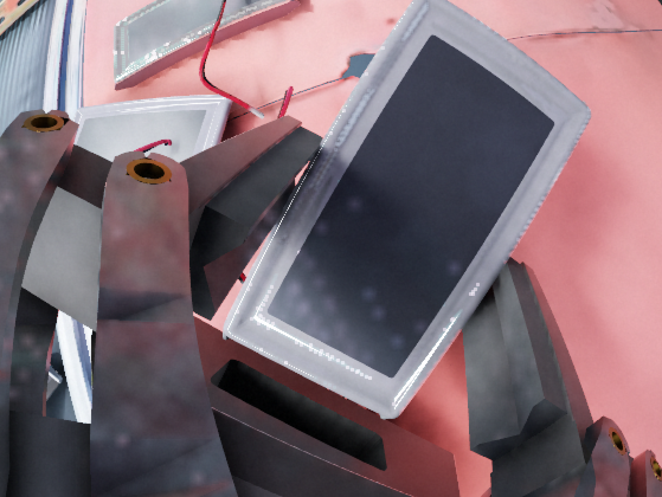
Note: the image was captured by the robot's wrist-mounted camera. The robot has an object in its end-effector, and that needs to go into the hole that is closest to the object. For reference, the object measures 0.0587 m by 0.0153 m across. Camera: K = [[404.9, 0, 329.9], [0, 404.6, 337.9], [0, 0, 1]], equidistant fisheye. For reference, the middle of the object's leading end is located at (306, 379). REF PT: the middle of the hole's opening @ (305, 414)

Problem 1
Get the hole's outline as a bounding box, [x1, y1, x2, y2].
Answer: [210, 360, 385, 470]

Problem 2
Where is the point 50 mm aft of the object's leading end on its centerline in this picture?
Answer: (394, 236)

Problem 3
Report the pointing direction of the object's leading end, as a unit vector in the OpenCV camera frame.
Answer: [-0.50, 0.81, 0.33]

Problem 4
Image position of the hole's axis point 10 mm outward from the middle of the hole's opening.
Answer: (320, 391)

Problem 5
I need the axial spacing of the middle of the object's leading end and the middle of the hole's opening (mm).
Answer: 6.9 mm

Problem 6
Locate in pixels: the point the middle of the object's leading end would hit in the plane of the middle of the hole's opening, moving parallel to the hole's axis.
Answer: (296, 395)

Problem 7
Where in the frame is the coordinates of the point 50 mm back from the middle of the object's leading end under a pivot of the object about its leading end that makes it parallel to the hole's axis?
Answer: (397, 241)

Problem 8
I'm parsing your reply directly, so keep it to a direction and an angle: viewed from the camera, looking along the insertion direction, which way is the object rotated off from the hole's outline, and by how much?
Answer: counterclockwise 3°

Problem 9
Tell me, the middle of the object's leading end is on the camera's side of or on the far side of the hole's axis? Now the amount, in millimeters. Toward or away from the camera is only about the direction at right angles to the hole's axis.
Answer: far side, 5.4 mm

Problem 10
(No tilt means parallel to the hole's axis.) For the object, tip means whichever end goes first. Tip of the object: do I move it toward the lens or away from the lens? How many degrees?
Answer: Away from the lens, 8°

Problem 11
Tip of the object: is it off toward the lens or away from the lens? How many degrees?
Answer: Toward the lens, 8°
